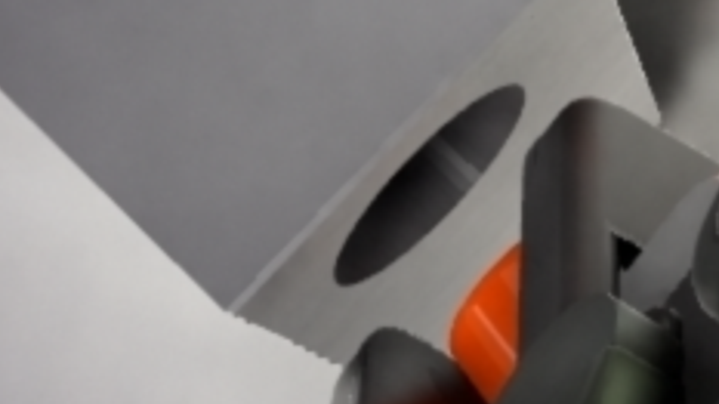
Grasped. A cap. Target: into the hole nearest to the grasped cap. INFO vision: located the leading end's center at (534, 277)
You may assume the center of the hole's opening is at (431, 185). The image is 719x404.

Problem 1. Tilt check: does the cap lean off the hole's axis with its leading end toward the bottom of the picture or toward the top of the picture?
up
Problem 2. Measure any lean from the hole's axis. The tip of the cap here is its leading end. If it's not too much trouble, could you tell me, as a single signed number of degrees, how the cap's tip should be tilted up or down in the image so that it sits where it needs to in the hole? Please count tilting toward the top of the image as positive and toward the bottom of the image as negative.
-5°
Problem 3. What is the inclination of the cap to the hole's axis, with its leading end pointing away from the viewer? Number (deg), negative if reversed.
+8
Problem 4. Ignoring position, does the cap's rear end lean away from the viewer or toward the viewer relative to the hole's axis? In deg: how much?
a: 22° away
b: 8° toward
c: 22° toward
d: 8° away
b
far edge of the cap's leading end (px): (559, 303)
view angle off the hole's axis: 76°
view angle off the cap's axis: 71°
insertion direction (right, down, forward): [-0.73, -0.64, 0.24]
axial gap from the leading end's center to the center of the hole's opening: 11.3 mm
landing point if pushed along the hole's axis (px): (426, 176)
